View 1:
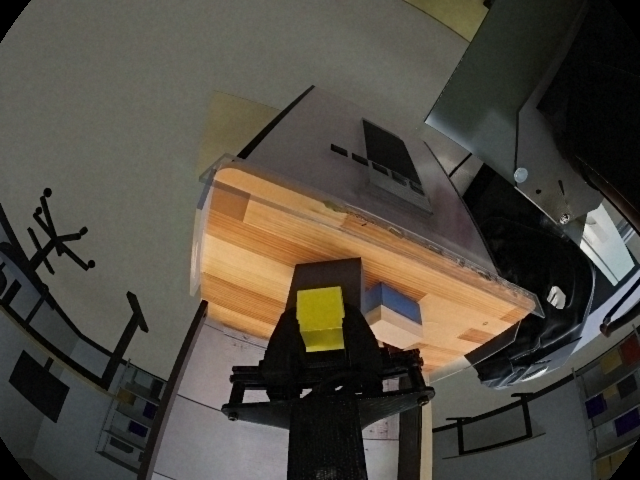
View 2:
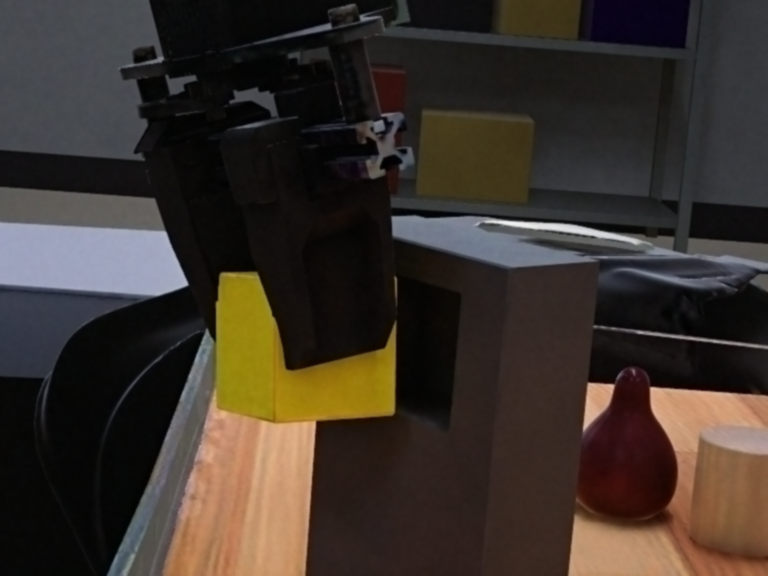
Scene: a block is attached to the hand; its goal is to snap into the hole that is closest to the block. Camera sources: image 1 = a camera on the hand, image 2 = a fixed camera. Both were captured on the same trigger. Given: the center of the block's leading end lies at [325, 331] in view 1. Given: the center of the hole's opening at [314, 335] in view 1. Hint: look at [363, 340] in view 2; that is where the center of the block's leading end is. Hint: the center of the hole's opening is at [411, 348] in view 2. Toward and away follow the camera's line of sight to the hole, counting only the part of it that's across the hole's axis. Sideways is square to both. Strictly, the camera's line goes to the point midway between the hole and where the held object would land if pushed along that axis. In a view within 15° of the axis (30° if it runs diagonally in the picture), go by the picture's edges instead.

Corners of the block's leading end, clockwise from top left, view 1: [304, 314], [343, 310], [348, 348], [304, 352]
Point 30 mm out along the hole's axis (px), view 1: [301, 312]
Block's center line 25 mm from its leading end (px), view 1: [320, 311]
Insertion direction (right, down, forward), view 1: [0.26, 0.74, 0.62]
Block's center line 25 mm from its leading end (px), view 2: [261, 345]
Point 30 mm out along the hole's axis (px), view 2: [299, 361]
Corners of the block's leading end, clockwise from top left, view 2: [331, 270], [398, 275], [396, 416], [330, 401]
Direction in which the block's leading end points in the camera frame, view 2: [0.85, -0.02, 0.52]
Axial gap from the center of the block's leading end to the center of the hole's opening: 6.0 mm
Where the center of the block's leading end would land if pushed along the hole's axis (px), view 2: [384, 338]
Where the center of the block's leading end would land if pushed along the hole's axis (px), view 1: [327, 335]
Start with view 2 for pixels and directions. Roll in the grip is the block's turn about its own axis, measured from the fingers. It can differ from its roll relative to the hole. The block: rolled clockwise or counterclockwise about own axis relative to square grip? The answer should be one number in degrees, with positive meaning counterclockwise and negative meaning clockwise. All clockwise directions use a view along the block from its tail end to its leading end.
-0.7
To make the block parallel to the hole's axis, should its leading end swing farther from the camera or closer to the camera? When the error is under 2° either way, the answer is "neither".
Farther
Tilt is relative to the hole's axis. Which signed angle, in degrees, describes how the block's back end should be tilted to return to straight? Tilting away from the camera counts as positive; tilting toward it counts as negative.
-7.8°
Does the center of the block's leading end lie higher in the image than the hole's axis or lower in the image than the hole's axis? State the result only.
Higher
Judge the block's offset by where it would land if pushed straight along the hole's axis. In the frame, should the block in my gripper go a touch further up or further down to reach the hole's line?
down
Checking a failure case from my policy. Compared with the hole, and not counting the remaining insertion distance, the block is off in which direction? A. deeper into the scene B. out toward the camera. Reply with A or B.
A
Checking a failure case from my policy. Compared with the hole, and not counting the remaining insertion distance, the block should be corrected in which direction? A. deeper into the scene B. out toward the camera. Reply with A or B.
B
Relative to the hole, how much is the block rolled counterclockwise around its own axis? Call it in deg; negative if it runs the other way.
8.5
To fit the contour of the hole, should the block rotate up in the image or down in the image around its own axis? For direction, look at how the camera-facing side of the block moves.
Down
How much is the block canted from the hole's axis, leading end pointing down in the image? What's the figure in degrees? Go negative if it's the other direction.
3.2
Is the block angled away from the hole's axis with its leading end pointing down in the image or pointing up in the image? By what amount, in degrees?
Down, 3.2°
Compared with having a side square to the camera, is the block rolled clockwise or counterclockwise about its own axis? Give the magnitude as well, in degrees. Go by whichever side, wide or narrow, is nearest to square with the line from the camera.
Clockwise, 5.6°
